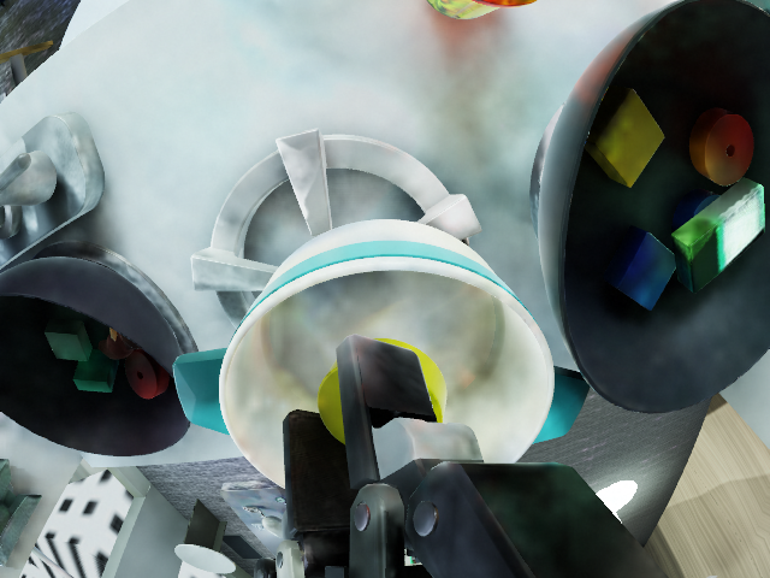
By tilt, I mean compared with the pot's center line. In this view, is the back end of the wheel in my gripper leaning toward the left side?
Yes
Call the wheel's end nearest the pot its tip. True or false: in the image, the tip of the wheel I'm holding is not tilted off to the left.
True
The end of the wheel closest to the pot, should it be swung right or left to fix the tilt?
It should be swung left.
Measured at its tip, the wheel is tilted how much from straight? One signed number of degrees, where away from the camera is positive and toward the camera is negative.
+5.1°
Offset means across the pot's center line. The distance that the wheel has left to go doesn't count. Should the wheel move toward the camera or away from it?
away
